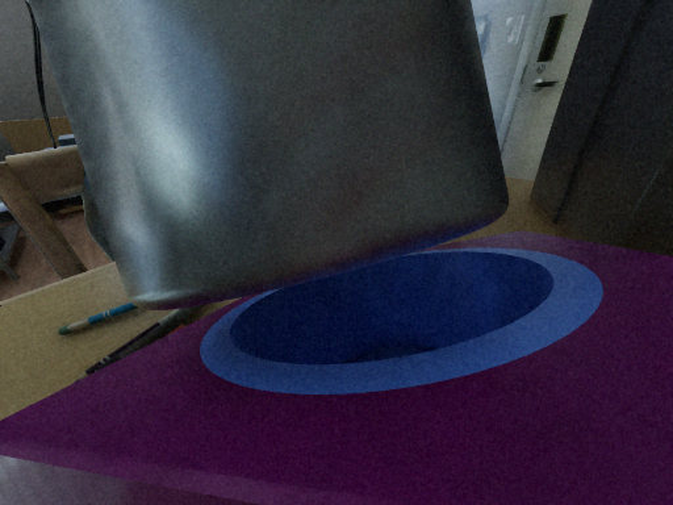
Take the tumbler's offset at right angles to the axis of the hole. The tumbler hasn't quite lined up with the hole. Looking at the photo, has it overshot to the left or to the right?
It has overshot to the left.
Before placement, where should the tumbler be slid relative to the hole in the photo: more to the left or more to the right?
It should be slid more to the right.
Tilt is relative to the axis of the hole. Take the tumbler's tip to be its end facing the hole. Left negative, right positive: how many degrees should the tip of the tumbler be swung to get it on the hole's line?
-2°
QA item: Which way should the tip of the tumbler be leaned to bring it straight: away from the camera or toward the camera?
The tip should be leaned 2° away from the camera.
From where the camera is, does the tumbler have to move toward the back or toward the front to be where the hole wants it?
back
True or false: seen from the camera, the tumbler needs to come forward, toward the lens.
False
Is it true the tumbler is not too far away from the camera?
Yes
